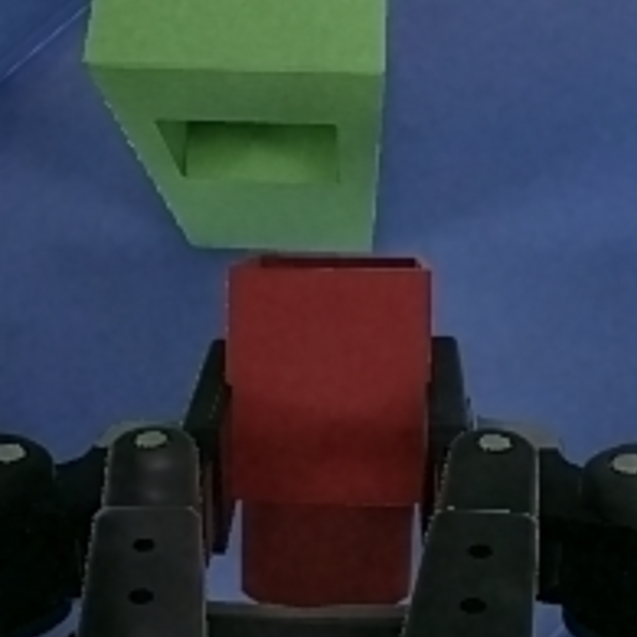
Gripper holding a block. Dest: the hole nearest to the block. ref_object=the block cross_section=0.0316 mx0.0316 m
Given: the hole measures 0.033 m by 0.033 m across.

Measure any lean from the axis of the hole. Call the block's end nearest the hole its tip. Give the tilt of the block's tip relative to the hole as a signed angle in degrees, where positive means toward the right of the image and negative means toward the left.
-2°
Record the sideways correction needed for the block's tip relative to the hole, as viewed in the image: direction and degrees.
Right, 2°
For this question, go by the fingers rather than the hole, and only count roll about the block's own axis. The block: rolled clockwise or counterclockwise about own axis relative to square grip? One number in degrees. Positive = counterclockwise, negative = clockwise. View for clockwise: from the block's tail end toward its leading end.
2
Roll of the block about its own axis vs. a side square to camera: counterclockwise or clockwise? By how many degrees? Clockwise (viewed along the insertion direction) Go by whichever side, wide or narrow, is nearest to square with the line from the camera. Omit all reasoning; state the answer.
Counterclockwise, 3 degrees
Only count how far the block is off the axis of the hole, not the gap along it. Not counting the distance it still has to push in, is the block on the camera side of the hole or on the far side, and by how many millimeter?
On the camera side, 15.8 mm.
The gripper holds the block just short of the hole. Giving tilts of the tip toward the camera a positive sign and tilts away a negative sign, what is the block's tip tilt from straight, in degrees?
+17°
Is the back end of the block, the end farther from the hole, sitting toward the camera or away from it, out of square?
Away from it
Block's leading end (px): [334, 262]
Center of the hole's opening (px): [253, 153]
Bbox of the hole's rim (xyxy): [153, 118, 339, 183]
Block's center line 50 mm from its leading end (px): [327, 541]
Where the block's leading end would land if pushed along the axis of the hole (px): [339, 128]
